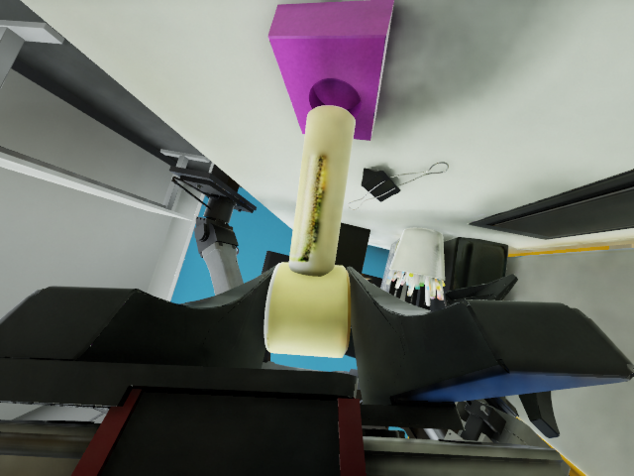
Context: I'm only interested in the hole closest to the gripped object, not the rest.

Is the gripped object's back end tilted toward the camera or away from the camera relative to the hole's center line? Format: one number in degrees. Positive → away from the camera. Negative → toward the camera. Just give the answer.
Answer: 13

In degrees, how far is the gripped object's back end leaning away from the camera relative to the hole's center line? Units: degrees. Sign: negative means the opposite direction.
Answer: 13

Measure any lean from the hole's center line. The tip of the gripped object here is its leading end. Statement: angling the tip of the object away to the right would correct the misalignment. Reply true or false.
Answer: true

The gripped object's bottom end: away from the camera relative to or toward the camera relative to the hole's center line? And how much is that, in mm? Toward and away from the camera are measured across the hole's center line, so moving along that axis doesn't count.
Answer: Toward, 2.7 mm

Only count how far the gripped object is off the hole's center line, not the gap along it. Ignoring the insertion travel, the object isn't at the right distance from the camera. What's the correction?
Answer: Move it farther from the camera.

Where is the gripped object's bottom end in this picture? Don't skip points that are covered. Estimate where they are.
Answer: (330, 116)

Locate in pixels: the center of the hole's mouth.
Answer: (334, 103)

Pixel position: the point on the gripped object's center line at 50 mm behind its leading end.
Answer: (323, 196)

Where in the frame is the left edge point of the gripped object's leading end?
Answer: (307, 113)

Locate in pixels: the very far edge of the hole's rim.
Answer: (329, 122)

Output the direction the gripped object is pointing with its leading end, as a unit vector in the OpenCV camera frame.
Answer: [0.09, -0.99, -0.10]

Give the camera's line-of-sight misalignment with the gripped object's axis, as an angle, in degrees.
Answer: 64 degrees

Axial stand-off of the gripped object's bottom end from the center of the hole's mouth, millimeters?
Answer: 11.9 mm

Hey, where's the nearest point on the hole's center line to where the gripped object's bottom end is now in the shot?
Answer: (330, 120)

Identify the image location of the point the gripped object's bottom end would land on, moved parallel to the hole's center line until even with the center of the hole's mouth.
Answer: (334, 100)
